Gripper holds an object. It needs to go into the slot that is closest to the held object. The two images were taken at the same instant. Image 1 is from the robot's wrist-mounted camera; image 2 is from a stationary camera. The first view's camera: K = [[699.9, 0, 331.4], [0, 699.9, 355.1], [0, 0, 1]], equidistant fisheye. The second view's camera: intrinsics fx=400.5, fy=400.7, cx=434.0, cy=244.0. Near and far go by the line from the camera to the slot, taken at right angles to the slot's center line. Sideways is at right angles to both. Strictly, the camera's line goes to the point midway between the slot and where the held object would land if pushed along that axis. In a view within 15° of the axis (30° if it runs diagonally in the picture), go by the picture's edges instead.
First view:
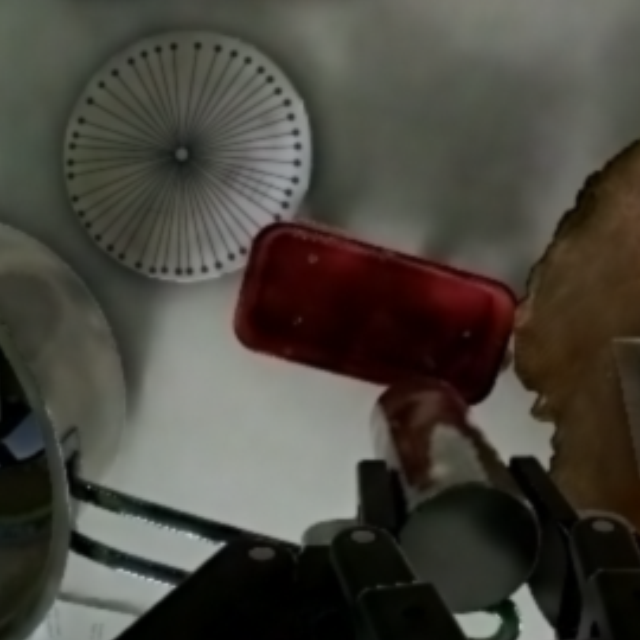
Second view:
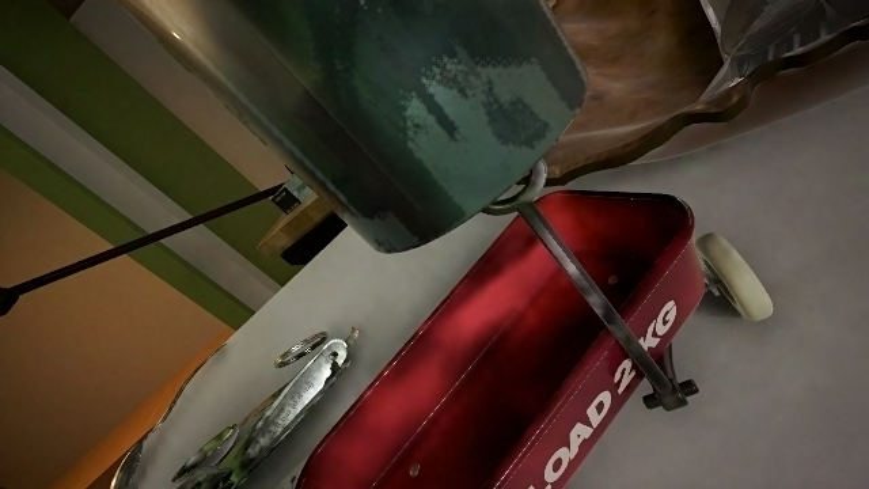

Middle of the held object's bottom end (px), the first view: (419, 425)
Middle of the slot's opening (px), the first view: (377, 317)
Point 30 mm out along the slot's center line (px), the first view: (383, 335)
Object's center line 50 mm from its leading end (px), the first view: (445, 491)
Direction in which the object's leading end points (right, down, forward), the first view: [-0.01, -0.24, 0.97]
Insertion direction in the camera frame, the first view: [0.00, -0.24, 0.97]
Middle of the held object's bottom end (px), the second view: (468, 159)
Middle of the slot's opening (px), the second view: (466, 359)
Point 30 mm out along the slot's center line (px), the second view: (362, 266)
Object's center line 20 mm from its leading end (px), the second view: (353, 17)
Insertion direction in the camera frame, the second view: [0.64, 0.66, 0.39]
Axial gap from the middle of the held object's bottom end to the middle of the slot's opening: 37 mm
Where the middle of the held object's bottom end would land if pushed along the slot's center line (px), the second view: (607, 331)
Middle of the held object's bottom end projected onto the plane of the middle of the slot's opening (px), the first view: (407, 390)
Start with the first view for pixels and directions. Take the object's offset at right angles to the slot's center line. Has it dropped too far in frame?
Yes
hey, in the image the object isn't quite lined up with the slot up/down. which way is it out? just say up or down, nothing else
down
